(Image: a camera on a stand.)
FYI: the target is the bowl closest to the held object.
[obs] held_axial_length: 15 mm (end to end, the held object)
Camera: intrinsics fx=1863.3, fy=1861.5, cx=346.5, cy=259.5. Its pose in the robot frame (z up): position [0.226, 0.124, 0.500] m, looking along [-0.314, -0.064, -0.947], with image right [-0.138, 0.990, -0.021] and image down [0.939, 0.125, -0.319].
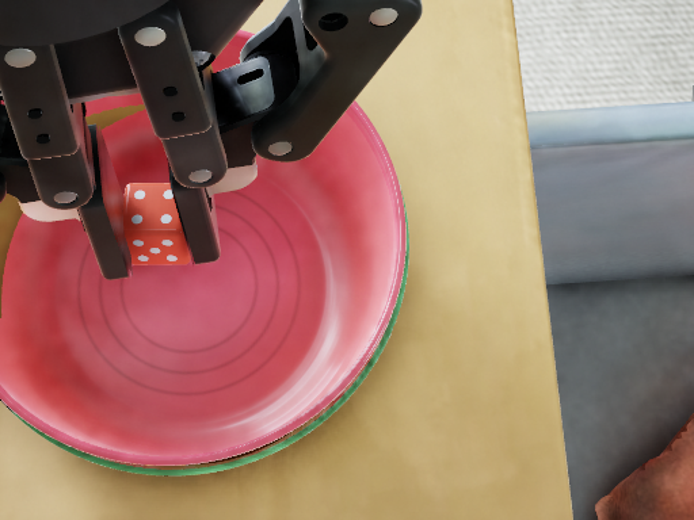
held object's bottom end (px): (162, 240)
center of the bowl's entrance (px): (171, 233)
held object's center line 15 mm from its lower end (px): (153, 207)
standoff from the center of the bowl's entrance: 1.8 cm
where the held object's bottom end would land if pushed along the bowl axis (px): (170, 264)
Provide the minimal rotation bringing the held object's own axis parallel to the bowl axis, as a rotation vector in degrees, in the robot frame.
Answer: [-5, 13, 0]
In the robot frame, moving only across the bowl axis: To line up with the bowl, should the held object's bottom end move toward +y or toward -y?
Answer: -y
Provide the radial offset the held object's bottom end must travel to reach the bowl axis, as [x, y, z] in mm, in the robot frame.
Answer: [-8.2, -1.2, 0.0]
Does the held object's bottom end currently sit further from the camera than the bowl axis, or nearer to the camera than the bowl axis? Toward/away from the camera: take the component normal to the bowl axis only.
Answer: nearer
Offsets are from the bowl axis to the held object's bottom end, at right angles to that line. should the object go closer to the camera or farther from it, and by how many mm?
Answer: farther from the camera, 8 mm
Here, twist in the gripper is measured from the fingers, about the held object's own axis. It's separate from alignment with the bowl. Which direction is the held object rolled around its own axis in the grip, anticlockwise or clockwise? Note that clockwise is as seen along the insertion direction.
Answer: clockwise
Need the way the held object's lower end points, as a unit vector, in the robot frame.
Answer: [0.22, 0.08, -0.97]
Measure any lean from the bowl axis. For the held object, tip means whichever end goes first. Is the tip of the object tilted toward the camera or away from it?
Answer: toward
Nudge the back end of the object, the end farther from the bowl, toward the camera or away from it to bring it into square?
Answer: Toward the camera
